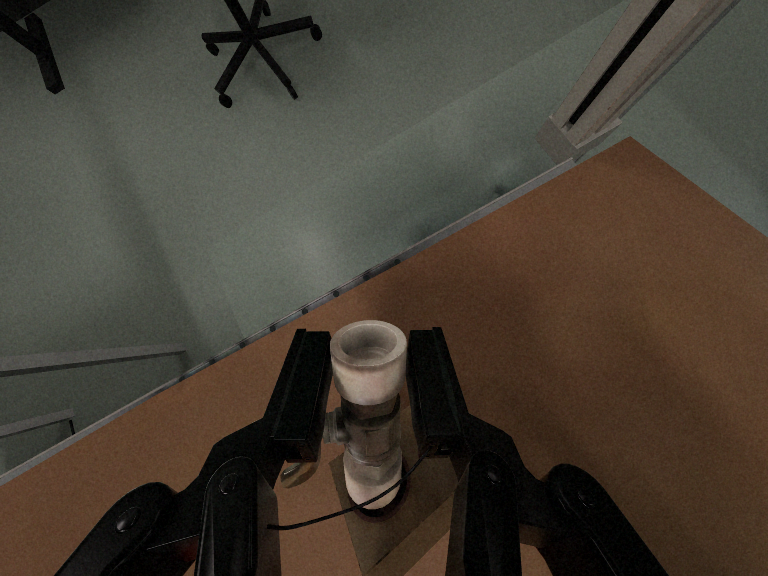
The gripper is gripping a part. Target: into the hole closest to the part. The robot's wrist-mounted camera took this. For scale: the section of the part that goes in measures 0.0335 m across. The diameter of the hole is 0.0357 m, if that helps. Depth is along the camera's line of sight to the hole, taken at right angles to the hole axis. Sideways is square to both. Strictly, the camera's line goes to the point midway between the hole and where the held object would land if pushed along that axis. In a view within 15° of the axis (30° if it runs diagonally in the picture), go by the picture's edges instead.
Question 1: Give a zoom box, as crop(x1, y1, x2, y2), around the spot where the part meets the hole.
crop(150, 246, 480, 576)
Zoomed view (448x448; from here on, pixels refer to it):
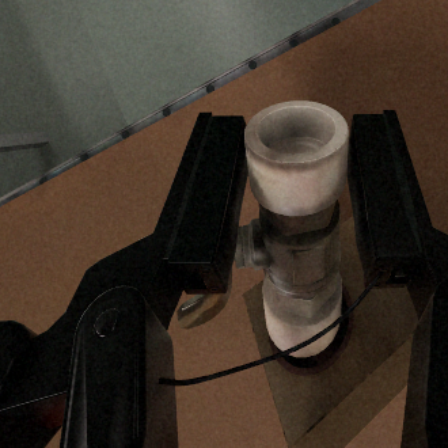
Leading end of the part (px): [303, 311]
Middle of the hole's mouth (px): [310, 317]
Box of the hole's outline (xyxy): [273, 276, 348, 368]
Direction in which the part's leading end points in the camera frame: [0.00, 0.92, 0.40]
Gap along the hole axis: 6.3 mm
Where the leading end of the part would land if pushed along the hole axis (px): [307, 318]
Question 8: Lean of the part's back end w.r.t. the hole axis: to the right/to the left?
Right
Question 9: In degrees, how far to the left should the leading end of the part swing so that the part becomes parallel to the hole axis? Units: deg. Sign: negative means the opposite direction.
-13.4
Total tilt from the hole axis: 14.6°
